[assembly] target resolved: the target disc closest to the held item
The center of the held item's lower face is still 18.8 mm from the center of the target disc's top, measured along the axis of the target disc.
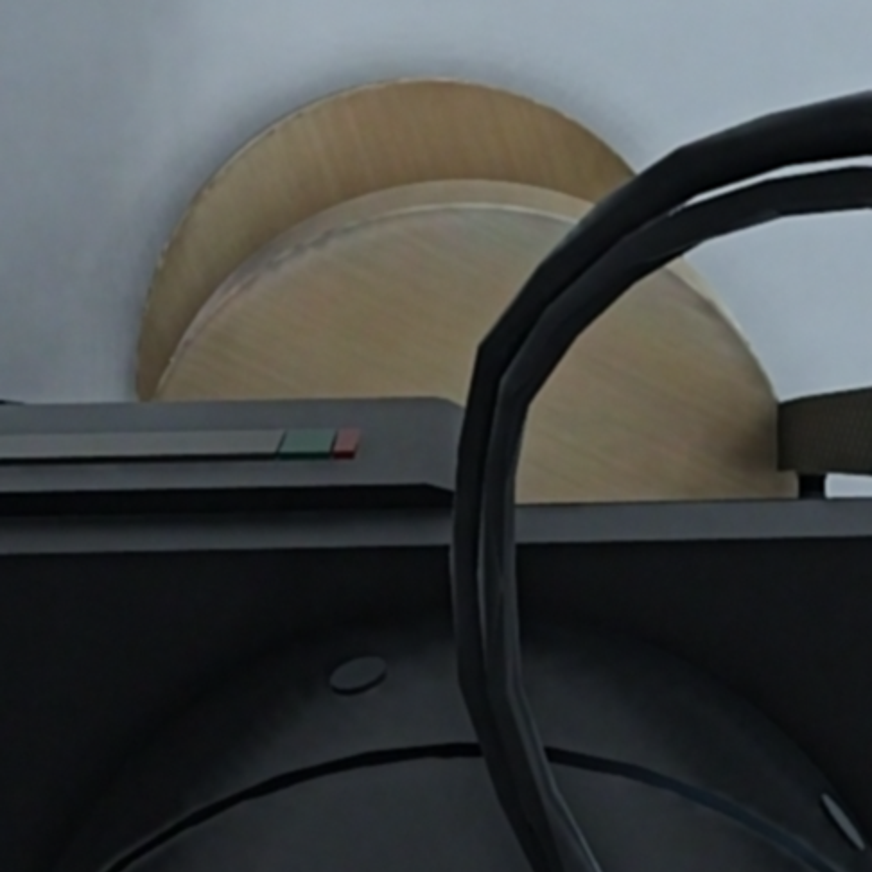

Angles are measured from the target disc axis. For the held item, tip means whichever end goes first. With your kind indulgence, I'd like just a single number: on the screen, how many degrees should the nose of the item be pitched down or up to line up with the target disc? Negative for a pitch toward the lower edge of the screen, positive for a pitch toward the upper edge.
-10.0°
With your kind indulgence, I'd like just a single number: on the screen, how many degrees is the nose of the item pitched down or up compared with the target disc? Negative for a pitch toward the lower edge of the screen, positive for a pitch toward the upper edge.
+10.0°
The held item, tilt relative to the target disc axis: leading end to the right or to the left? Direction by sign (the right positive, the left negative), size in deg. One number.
11.3
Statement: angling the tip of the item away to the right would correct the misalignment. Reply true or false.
false
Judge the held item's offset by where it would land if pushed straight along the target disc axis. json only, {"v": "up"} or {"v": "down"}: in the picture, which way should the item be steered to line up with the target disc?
{"v": "up"}
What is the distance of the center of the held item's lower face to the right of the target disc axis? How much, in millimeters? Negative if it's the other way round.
1.2
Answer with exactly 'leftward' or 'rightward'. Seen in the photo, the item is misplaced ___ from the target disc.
rightward
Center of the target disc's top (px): (432, 365)
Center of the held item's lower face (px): (464, 481)
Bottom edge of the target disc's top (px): (433, 649)
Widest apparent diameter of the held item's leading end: 630 px
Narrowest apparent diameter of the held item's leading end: 571 px
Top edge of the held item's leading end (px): (465, 178)
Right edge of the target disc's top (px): (701, 349)
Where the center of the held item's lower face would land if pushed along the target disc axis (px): (440, 438)
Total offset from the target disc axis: 11.8 mm
